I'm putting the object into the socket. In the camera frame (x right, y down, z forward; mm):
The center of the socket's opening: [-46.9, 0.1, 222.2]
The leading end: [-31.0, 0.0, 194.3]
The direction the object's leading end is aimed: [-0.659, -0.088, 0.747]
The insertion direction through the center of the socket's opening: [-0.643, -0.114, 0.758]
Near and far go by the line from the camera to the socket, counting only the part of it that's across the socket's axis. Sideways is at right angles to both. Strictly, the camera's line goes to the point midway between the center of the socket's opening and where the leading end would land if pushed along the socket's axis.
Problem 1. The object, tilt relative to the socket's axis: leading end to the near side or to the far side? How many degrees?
Near side, 1°
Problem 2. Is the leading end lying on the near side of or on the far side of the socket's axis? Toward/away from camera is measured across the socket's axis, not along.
Near side
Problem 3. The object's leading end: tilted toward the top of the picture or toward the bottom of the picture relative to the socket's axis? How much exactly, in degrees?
Down, 2°
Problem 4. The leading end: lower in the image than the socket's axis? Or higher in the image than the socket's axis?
Higher
